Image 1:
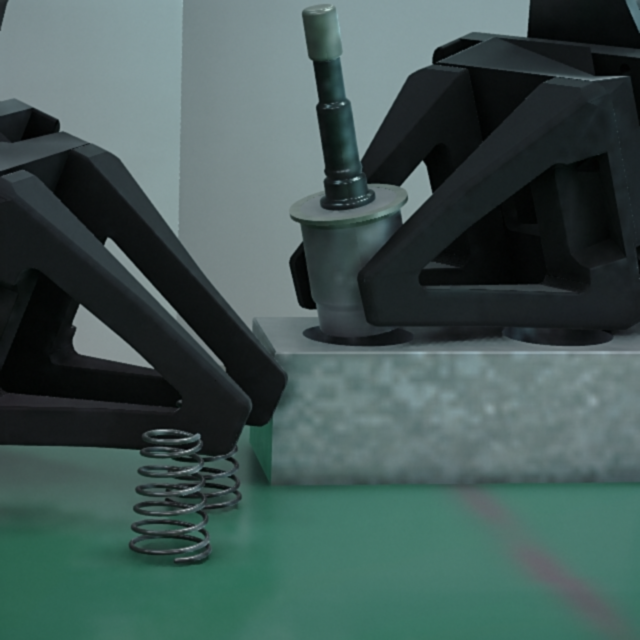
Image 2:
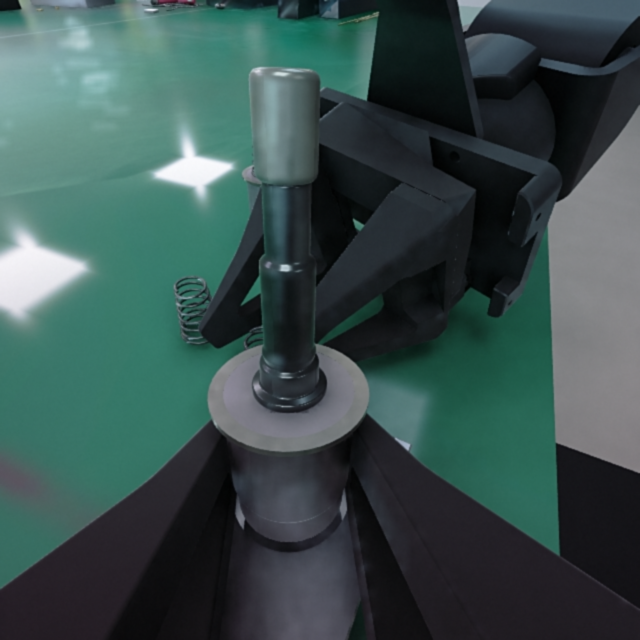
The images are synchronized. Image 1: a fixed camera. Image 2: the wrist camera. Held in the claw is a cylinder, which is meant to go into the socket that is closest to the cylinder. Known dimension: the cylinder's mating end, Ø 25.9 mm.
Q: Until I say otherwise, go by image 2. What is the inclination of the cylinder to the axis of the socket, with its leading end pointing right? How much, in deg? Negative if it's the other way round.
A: -1
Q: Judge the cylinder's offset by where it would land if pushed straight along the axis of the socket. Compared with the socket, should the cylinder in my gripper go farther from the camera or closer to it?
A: It should go farther from the camera.
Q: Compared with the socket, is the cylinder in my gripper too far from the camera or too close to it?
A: It's too close to the camera.
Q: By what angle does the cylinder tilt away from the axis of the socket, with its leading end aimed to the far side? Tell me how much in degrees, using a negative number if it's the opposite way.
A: -13
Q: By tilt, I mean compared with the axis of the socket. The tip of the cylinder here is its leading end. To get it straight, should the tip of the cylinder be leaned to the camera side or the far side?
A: Lean it 13° to the far side.
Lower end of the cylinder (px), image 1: (366, 321)
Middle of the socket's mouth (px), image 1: (358, 334)
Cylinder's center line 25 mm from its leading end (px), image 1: (352, 230)
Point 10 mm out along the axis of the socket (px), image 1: (359, 296)
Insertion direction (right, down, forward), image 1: [-0.03, 0.98, 0.19]
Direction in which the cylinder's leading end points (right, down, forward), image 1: [0.15, 0.94, 0.32]
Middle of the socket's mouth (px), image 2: (291, 485)
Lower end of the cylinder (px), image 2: (291, 490)
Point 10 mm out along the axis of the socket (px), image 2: (291, 467)
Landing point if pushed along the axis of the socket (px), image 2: (291, 495)
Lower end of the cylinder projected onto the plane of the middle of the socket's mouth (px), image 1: (365, 333)
